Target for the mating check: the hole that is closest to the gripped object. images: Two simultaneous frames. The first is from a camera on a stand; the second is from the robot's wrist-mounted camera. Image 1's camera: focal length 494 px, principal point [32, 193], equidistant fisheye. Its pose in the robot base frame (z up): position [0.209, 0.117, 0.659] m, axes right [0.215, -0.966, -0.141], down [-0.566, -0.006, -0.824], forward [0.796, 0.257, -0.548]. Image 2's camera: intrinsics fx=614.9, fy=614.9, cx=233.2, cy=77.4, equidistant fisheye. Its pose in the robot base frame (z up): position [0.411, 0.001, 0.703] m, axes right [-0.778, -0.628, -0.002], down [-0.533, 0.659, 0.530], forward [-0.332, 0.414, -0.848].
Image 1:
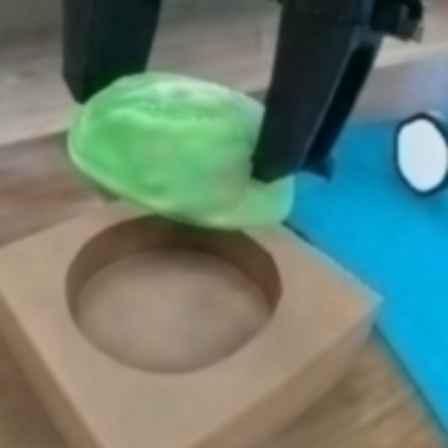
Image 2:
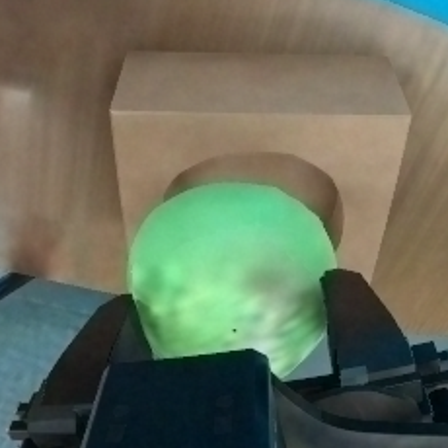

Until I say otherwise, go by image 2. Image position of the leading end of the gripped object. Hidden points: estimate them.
[235, 282]
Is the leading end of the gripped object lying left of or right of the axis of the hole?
left
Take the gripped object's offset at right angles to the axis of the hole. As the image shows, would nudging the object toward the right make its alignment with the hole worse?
No
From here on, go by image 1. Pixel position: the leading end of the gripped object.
[177, 180]
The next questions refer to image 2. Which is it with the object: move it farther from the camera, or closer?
Move it farther from the camera, 5.7 mm.
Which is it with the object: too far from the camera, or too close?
Too close to the camera, 5.7 mm.
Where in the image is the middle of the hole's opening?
[253, 226]
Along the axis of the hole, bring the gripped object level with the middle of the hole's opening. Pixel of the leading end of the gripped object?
[235, 214]
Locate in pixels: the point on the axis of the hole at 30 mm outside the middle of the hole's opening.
[255, 296]
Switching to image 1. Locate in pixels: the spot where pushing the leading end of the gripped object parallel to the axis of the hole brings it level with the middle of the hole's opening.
[173, 260]
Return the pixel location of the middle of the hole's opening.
[172, 280]
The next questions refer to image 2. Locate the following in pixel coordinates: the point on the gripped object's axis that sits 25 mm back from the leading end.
[231, 326]
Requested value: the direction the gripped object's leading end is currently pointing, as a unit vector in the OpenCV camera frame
[0.03, -0.15, 0.99]
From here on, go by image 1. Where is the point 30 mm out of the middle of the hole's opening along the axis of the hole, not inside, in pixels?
[176, 194]
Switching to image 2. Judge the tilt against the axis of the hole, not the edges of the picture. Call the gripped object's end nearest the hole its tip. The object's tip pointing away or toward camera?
away
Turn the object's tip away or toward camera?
toward
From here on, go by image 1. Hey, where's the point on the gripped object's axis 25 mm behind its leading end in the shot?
[203, 90]
